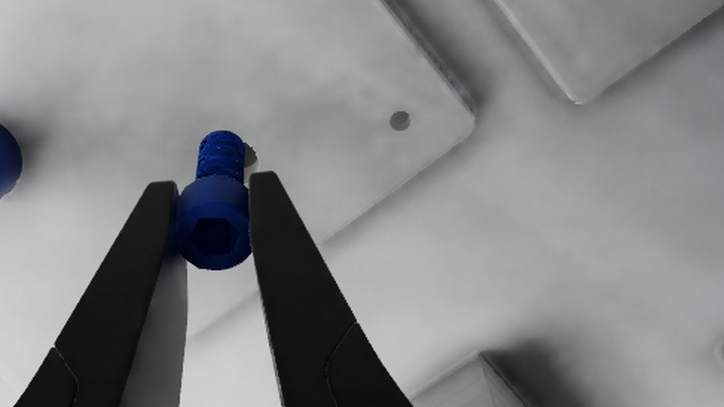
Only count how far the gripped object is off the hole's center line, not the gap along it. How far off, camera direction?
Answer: 6 mm too close to the camera.

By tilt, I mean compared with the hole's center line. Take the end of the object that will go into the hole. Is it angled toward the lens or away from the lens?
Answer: Toward the lens

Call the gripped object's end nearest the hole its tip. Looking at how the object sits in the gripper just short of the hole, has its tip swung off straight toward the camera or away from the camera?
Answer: Its tip has swung 8° toward the camera.

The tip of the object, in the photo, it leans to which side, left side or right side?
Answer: left

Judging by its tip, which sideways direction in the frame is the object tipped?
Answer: Left

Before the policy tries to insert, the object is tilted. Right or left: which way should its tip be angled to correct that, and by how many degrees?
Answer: Right, 6 degrees

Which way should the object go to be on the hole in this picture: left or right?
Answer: right

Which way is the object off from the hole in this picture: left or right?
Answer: left

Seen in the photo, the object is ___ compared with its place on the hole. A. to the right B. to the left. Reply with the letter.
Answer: B
